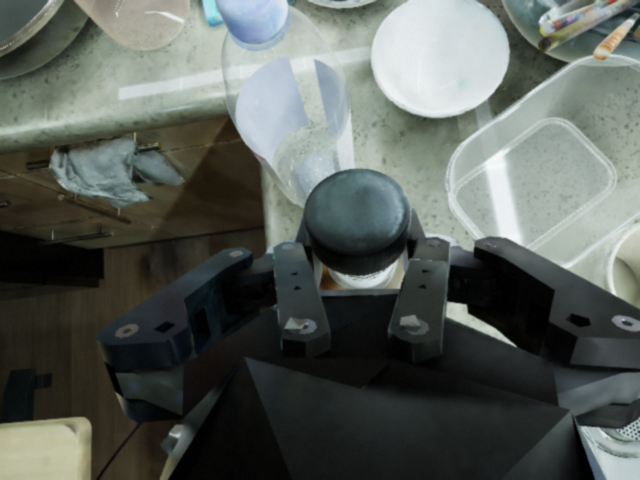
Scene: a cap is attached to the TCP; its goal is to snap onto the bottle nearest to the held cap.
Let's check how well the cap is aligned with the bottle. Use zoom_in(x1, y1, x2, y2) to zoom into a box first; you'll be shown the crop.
zoom_in(280, 160, 430, 310)
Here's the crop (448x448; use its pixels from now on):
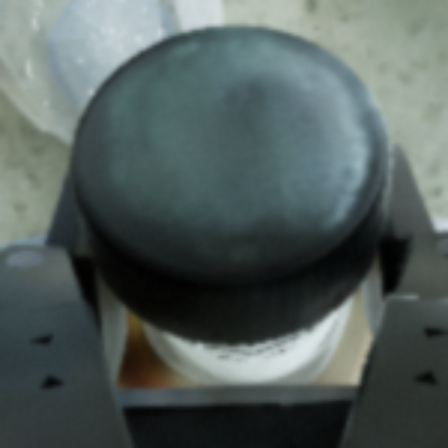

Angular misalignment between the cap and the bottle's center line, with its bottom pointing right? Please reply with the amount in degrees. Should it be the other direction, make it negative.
1

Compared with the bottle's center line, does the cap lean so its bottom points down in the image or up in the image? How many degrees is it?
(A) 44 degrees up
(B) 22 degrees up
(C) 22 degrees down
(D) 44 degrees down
C

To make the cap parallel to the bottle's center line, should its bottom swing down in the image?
No
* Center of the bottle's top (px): (240, 245)
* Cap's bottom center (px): (232, 210)
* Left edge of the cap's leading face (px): (84, 215)
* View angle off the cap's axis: 33 degrees
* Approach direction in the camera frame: [0.12, 0.17, 0.98]
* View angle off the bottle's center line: 9 degrees
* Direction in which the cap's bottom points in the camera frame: [0.13, 0.52, 0.85]

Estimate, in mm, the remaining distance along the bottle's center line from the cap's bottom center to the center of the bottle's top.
Can't tell exactly when looking along the axis: about 22 to 41 mm. A look from the side would help.
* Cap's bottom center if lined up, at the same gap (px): (238, 212)
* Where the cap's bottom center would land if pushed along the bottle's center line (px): (236, 244)
